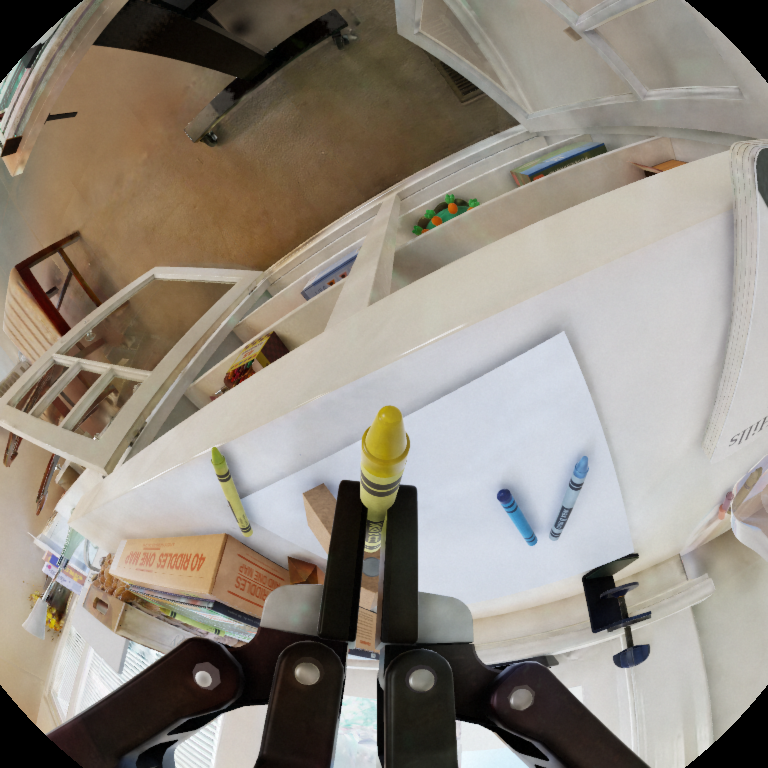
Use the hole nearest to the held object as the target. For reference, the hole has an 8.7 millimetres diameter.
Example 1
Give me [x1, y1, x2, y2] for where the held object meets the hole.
[310, 480, 430, 600]
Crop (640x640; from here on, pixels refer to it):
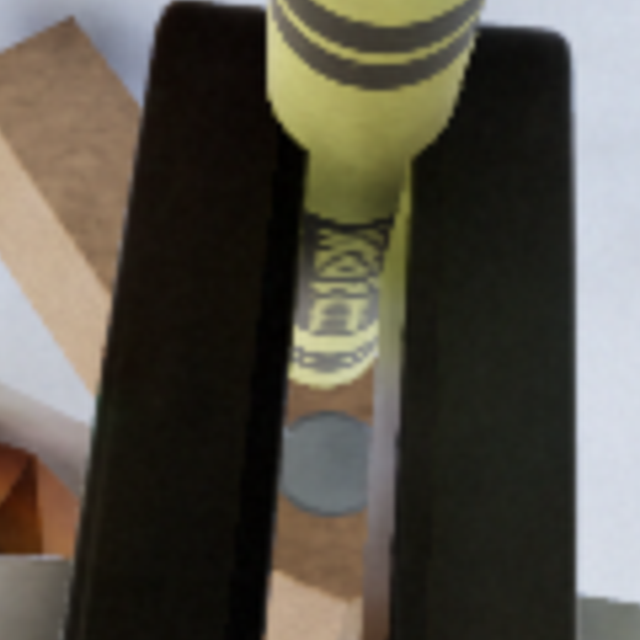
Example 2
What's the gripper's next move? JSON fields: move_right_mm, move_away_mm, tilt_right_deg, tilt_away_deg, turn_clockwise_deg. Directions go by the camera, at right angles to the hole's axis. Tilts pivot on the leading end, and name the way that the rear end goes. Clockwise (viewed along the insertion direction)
{"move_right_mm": 2.4, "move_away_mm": 0.2, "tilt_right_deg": 0, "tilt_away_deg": 13, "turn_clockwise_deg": 0}
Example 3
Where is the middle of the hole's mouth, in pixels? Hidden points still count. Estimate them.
(329, 463)
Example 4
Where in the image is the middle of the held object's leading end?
(322, 334)
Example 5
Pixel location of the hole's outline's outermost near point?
(321, 509)
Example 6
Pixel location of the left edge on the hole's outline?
(278, 454)
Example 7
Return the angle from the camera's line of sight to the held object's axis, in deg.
11.2 degrees
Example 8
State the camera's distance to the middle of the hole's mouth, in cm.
15.8 cm
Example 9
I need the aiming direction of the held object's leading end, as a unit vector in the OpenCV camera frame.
[-0.07, 0.62, 0.78]
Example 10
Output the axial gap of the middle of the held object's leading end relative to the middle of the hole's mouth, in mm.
27.7 mm
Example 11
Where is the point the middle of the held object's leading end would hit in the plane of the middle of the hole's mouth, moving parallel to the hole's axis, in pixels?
(301, 461)
